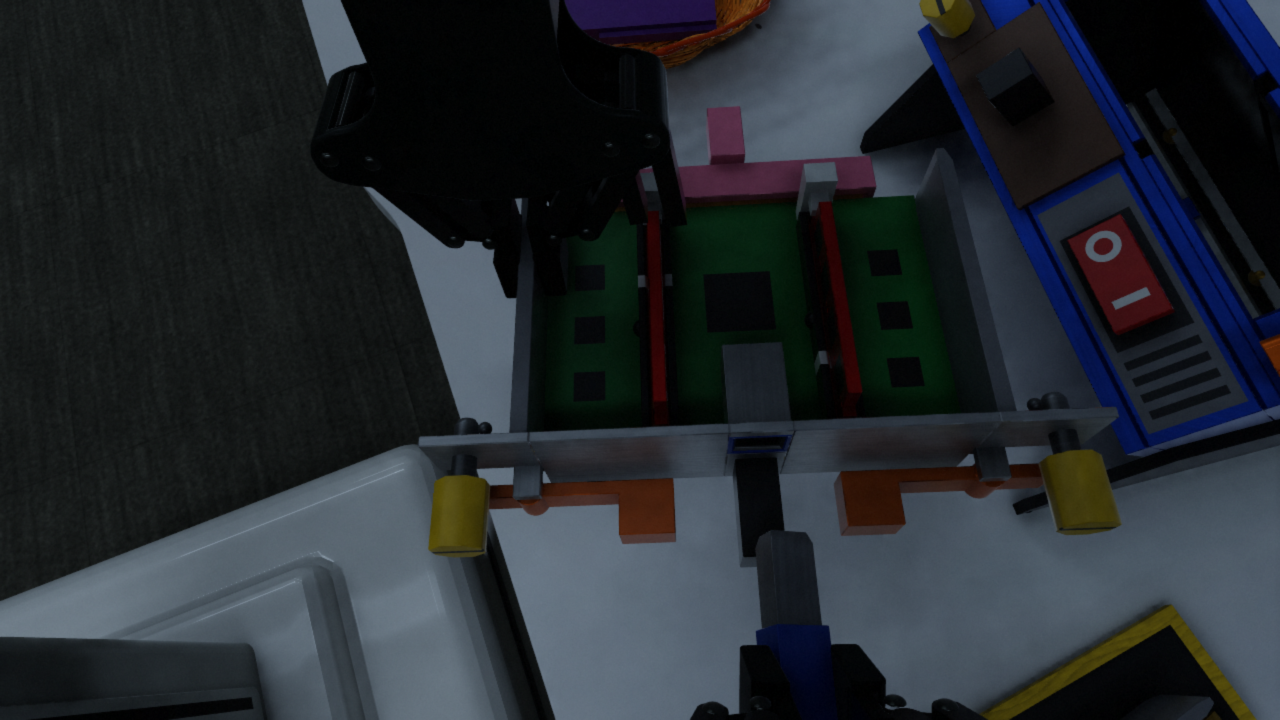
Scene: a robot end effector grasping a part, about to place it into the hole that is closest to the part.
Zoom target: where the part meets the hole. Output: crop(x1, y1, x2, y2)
crop(520, 280, 960, 720)
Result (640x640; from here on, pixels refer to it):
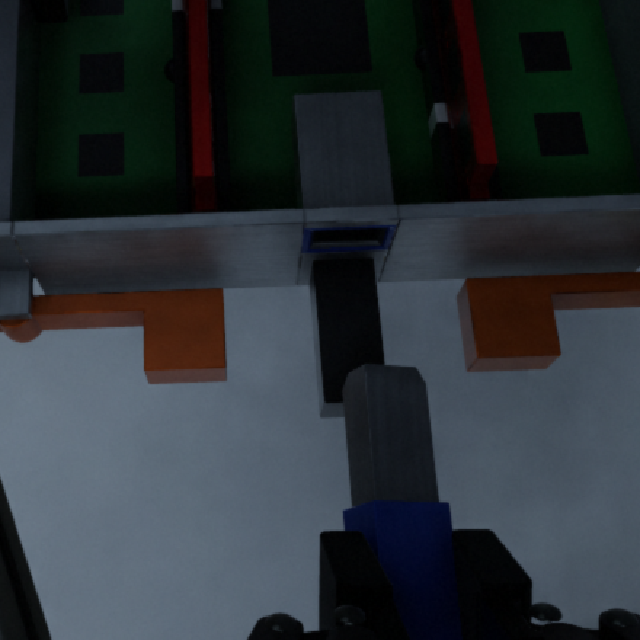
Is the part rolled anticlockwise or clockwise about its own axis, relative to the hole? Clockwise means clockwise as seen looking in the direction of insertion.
Clockwise
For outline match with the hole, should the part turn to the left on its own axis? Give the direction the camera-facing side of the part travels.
Yes
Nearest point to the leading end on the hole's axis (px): (360, 373)
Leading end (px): (382, 369)
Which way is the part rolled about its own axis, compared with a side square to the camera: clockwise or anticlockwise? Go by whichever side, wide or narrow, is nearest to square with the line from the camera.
Clockwise
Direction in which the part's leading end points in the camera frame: [-0.01, -0.90, 0.45]
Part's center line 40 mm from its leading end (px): (406, 616)
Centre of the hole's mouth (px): (348, 239)
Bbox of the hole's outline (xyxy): [311, 229, 386, 249]
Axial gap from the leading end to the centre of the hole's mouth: 25.3 mm
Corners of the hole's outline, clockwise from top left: (314, 231), (386, 229), (380, 247), (311, 249)
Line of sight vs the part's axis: 77°
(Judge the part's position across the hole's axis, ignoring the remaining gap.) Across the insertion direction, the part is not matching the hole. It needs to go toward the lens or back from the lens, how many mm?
Back from the lens, 2.0 mm.
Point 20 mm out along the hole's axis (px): (357, 344)
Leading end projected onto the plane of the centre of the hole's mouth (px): (368, 234)
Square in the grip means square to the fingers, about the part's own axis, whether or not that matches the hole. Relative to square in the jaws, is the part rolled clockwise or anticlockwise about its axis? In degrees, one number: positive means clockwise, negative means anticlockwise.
16
